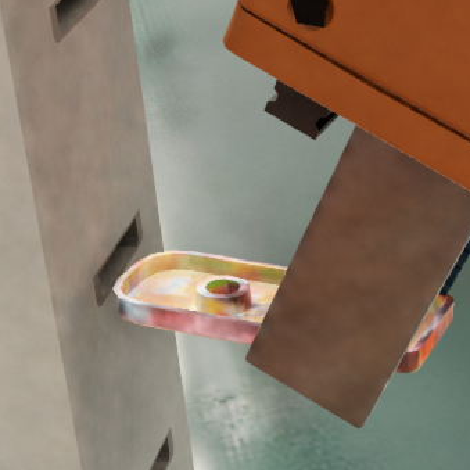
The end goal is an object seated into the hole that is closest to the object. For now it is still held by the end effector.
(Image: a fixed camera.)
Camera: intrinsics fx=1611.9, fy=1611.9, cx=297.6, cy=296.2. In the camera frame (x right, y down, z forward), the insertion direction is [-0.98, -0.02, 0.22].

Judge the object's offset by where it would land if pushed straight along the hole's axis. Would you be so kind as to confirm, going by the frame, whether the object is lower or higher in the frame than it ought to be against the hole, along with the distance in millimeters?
Lower, 4.6 mm

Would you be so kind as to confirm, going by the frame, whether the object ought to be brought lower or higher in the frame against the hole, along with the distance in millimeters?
Higher, 4.6 mm
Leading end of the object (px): [128, 281]

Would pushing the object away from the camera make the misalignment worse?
No
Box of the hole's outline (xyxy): [98, 218, 139, 299]
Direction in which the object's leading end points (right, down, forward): [-0.93, -0.16, 0.34]
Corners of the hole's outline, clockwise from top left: [135, 218], [139, 242], [102, 299], [98, 273]
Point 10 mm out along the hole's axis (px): [167, 258]
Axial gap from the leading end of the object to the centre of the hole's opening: 5.6 mm

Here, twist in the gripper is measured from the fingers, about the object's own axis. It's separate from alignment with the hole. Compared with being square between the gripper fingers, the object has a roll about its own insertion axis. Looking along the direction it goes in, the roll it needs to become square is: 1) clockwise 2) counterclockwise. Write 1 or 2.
2

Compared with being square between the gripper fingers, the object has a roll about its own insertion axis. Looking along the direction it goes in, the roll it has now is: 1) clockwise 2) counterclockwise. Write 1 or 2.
1

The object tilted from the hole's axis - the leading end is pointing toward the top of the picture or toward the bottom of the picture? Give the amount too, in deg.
Up, 8.0°

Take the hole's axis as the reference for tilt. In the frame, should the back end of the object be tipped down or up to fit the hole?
up

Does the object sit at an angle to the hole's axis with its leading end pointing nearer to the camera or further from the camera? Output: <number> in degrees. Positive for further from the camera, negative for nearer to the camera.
7.9

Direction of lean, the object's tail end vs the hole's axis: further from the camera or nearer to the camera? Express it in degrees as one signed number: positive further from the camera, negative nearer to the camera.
-7.9
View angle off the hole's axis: 71.2°
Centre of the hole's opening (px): [119, 257]

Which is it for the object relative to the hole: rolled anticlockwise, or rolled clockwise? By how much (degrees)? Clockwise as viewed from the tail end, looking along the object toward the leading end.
Clockwise, 1.9°

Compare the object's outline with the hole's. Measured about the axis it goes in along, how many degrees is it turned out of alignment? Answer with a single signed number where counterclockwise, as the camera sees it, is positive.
-1.9 degrees
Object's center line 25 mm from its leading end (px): [247, 302]
